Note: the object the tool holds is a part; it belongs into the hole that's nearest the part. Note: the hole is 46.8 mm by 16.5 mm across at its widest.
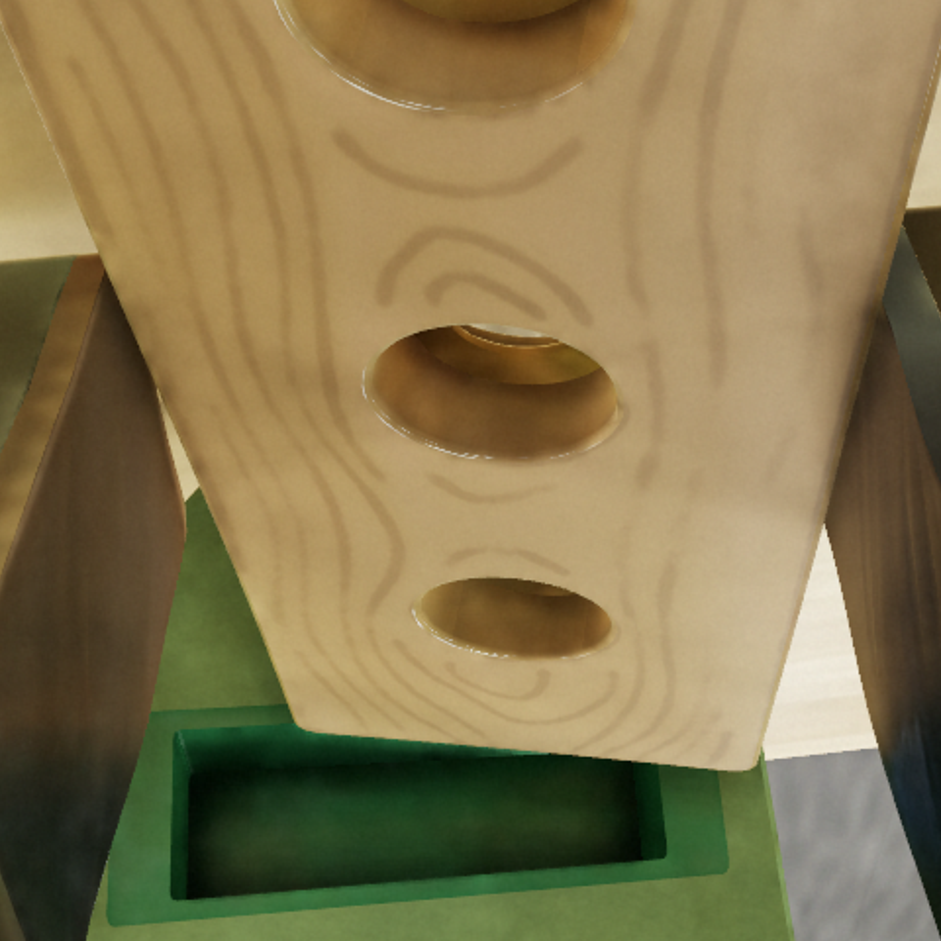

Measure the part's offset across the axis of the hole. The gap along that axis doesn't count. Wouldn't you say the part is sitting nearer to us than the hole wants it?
No
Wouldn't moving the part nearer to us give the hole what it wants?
Yes
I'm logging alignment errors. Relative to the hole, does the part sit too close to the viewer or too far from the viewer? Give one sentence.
It sits too far from the viewer.
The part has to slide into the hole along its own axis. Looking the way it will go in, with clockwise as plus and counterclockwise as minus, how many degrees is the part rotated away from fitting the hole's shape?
+12.5°
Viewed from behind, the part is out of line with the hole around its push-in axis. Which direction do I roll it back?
Counterclockwise
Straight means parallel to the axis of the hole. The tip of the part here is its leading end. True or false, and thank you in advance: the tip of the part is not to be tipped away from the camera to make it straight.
False
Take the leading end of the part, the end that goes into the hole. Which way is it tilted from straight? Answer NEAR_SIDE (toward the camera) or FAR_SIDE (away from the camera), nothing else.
NEAR_SIDE
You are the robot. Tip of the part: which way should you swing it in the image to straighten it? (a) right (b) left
b
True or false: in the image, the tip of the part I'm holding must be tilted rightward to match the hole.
False
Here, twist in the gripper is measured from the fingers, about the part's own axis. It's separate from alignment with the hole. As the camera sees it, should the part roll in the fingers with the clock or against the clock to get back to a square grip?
against the clock
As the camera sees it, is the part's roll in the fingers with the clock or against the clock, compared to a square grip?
with the clock
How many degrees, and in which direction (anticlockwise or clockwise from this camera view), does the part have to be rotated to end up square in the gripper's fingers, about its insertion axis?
9.3°, anticlockwise
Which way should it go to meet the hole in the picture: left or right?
Left
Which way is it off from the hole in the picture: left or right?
Right
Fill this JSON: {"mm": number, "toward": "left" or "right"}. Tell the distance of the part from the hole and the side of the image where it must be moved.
{"mm": 9, "toward": "left"}
